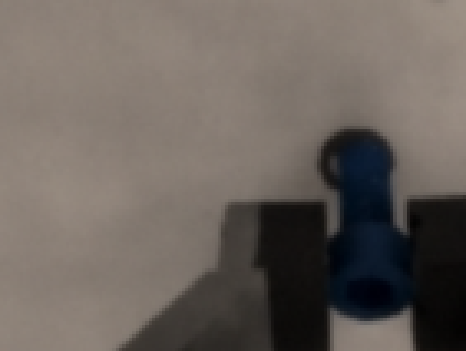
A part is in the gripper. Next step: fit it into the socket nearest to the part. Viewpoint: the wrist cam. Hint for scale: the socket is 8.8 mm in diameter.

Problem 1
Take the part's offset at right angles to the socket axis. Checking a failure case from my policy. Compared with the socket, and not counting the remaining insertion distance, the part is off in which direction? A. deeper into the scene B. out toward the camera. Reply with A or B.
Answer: B

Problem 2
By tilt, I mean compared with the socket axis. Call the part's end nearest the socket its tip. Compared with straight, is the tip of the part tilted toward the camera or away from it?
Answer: The tip is tilted 13.4° toward the camera.

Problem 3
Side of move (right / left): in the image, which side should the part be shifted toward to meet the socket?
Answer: Left

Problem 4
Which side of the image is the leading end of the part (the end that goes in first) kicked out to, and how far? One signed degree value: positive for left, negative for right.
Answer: -7.2°

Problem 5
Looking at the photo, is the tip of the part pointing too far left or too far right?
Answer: It's pointing too far right.
